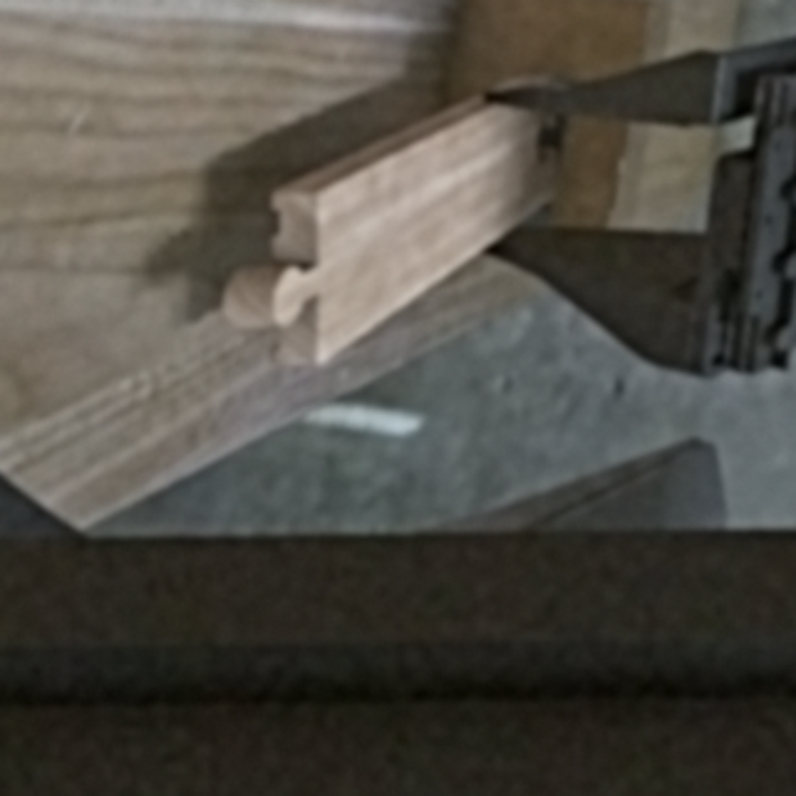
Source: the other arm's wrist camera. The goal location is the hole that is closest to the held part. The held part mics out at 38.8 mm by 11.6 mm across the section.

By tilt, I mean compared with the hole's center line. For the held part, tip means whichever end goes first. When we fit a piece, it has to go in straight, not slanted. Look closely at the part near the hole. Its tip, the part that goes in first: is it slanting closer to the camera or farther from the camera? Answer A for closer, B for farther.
A
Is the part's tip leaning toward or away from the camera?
It's leaning toward the camera.
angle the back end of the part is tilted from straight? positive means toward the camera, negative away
-5°
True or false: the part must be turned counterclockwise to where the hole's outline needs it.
False
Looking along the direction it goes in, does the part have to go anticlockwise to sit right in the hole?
No
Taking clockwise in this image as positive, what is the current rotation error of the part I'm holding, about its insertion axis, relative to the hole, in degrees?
-10°
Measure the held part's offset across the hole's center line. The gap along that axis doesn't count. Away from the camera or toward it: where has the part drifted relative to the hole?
Toward it
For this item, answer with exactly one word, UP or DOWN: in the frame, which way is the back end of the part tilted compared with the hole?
DOWN
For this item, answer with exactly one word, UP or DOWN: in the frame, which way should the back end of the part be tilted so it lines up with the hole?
UP
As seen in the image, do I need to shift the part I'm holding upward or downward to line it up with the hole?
downward
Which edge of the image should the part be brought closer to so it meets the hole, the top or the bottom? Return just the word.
bottom
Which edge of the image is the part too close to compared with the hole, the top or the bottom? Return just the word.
top
